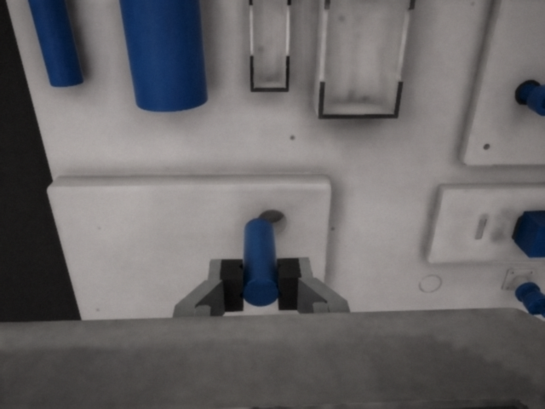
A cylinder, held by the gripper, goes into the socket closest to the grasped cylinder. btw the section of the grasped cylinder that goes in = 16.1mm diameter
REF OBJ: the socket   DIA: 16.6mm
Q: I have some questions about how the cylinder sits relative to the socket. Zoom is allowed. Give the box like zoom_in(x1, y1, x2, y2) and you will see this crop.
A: zoom_in(160, 180, 320, 340)
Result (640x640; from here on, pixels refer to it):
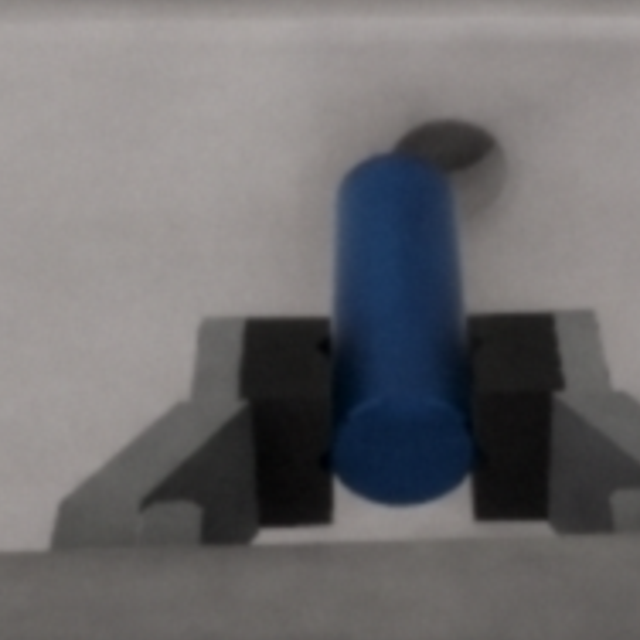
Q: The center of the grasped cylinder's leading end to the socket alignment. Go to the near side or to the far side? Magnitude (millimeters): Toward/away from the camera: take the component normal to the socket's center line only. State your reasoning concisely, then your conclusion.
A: Leading end at [395, 202], socket at [447, 172]
Gap along the axis ≈ 12.8 mm
Pushed straight in, it lands at [394, 152]
Its miss has a component of 23.2 px to the near side
Scale that way ≈ 6.16 px/mm
Offset = 23.2 / 6.16 = 3.8 mm
Answer: far side, 3.8 mm
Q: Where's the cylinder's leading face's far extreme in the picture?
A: [398, 251]
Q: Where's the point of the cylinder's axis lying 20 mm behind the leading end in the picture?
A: [398, 292]
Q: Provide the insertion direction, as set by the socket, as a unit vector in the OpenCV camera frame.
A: [-0.04, -0.49, 0.87]
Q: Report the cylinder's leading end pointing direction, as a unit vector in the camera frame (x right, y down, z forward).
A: [-0.05, -0.50, 0.86]
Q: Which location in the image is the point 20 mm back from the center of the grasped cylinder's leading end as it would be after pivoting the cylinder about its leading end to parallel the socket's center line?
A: [397, 290]
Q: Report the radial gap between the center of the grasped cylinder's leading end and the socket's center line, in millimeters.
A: 8.1 mm
